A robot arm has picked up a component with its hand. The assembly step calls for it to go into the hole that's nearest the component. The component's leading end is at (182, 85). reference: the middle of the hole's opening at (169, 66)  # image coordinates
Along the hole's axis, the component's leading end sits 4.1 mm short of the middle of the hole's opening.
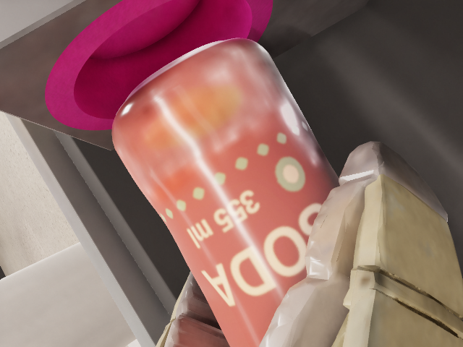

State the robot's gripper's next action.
Move the component 1 mm left and 11 mm closer to the camera. Then guide it straight in.
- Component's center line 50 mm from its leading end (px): (251, 198)
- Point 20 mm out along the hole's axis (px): (197, 115)
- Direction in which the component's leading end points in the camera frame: [-0.52, -0.85, 0.08]
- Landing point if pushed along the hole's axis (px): (177, 76)
